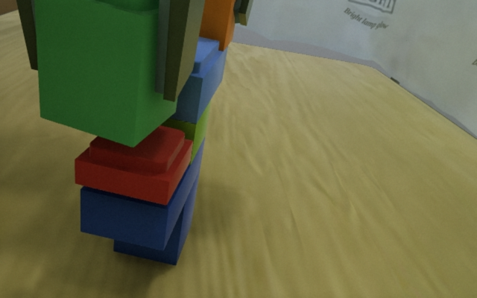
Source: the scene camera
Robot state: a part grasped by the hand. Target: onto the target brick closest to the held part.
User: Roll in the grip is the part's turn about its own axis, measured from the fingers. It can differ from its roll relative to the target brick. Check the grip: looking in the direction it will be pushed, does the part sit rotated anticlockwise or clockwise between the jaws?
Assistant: It sits rotated clockwise between the jaws.

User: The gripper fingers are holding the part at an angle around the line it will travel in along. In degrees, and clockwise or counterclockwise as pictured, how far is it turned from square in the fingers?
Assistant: 9 degrees, clockwise

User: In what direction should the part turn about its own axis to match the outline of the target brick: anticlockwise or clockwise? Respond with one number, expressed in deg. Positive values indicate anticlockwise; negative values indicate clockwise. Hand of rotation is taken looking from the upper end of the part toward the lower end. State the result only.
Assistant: 7

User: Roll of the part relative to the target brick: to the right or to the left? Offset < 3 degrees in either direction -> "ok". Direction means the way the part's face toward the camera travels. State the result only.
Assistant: left
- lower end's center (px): [114, 114]
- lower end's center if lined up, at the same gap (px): [142, 118]
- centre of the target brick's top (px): [140, 137]

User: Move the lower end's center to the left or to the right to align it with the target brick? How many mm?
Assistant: right, 9.3 mm

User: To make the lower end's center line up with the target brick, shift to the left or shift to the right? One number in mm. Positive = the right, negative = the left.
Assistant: 9.3
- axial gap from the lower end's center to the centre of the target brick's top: 7.4 mm
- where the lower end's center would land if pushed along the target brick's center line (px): [113, 134]
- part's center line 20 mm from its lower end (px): [117, 57]
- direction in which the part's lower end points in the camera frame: [-0.20, 0.86, 0.47]
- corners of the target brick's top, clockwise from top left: [85, 145], [119, 115], [187, 130], [165, 163]

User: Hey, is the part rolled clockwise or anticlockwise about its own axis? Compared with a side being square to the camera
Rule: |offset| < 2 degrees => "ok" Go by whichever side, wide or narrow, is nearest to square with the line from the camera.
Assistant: clockwise
